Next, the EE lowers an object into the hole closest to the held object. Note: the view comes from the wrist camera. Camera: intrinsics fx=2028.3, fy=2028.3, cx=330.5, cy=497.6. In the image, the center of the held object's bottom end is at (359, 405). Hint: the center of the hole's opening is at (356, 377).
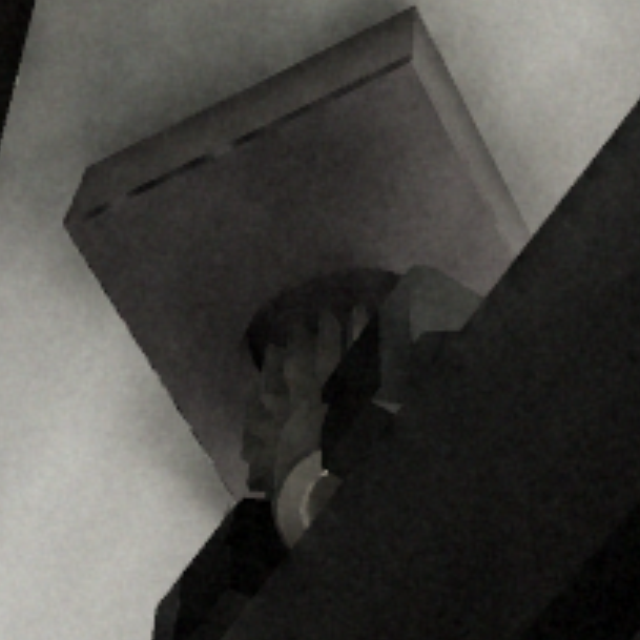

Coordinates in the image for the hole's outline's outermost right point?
(477, 388)

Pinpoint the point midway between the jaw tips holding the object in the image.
(354, 464)

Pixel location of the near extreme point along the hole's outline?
(366, 266)

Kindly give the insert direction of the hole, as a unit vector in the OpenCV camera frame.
[0.05, -0.50, 0.86]

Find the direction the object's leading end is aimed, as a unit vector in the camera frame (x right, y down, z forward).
[0.02, -0.51, 0.86]

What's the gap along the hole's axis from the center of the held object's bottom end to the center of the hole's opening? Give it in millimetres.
1.1 mm

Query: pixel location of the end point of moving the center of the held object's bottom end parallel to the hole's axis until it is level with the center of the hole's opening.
(359, 401)

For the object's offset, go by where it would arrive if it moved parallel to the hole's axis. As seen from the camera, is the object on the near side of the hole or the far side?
far

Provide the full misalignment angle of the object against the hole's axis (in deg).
2
